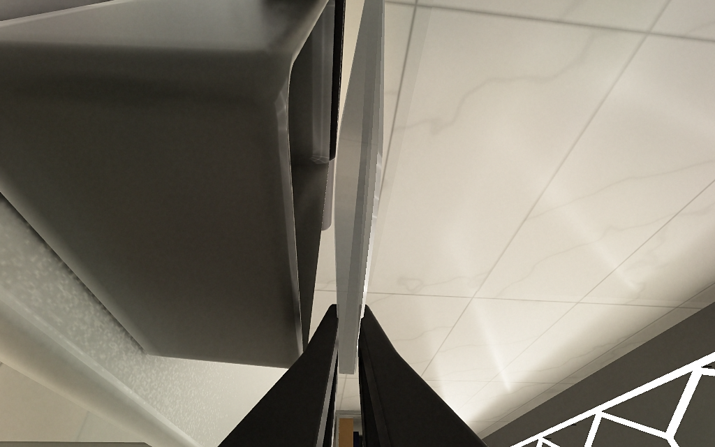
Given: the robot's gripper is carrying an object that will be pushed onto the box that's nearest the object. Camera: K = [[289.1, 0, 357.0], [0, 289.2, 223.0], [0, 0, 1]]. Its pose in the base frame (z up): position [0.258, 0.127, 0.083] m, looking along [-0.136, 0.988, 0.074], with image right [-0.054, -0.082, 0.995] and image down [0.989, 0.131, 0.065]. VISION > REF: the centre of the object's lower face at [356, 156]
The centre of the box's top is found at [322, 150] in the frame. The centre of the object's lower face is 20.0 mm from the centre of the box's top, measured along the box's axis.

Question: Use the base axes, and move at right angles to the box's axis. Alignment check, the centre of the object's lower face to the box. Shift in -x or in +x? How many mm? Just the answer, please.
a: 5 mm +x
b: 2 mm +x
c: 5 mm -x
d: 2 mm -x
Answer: d
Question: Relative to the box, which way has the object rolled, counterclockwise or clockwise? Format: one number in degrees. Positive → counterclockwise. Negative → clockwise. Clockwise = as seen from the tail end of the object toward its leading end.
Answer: 7
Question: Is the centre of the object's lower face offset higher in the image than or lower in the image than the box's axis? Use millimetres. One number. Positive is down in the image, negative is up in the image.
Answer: 2
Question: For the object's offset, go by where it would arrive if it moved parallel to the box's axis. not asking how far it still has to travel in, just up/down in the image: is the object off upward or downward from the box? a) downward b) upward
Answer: a
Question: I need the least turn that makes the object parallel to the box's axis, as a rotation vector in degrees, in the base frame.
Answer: [-5, -1, 0]
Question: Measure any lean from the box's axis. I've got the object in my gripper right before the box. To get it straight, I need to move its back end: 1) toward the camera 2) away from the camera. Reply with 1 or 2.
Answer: 2
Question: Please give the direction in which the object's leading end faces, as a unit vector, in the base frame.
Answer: [-0.02, 0.08, -1.00]
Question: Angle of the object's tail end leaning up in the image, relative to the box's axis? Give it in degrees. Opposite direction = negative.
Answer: 1
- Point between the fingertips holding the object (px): [348, 316]
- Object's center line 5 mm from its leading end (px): [365, 157]
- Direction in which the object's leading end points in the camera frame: [-1.00, -0.07, 0.01]
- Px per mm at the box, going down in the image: 1.8
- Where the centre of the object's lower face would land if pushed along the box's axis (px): [322, 153]
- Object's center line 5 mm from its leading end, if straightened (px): [365, 157]
